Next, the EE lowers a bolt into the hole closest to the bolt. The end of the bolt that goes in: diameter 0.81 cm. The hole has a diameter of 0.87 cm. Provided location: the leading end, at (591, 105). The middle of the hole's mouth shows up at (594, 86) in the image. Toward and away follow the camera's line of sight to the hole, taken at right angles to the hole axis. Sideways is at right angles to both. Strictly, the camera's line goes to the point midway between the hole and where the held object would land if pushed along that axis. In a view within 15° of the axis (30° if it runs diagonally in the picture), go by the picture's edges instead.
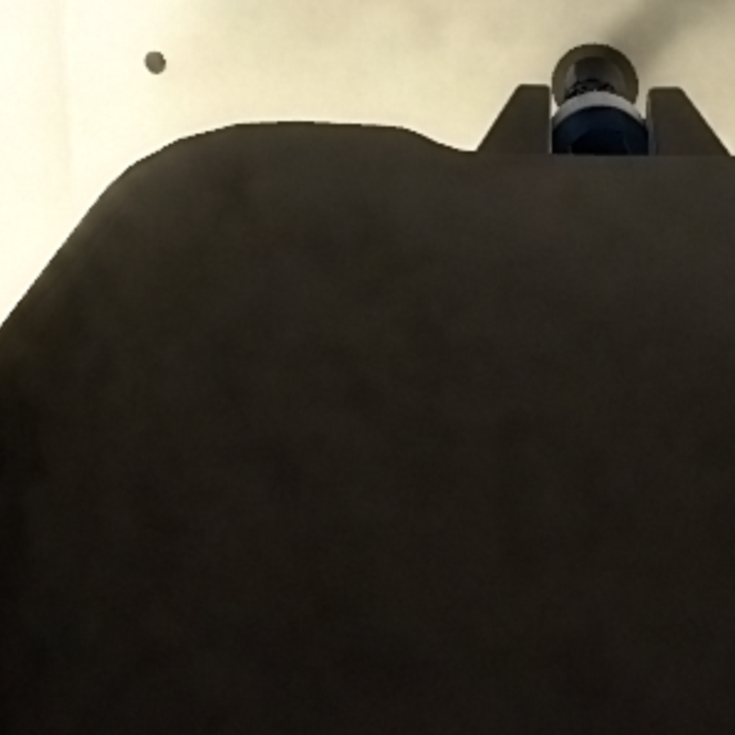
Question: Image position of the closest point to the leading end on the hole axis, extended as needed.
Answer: (590, 94)
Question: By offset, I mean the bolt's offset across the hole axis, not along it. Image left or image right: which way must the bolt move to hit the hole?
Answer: Image left
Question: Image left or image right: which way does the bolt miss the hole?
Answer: Image right
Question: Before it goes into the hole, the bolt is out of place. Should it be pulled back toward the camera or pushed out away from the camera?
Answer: Pulled back
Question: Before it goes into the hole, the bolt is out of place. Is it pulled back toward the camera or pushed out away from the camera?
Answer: Pushed out
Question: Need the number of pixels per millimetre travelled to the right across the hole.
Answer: 7.0
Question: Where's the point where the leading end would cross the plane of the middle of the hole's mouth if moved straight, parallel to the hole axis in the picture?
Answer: (595, 96)
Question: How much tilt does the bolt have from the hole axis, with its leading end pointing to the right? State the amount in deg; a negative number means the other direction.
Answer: -8
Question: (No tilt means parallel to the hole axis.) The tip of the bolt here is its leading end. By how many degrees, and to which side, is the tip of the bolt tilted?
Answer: 8° to the left
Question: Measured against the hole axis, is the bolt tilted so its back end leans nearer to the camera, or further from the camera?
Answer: nearer
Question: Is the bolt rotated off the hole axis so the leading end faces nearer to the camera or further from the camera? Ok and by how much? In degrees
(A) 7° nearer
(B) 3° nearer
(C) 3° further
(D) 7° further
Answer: D
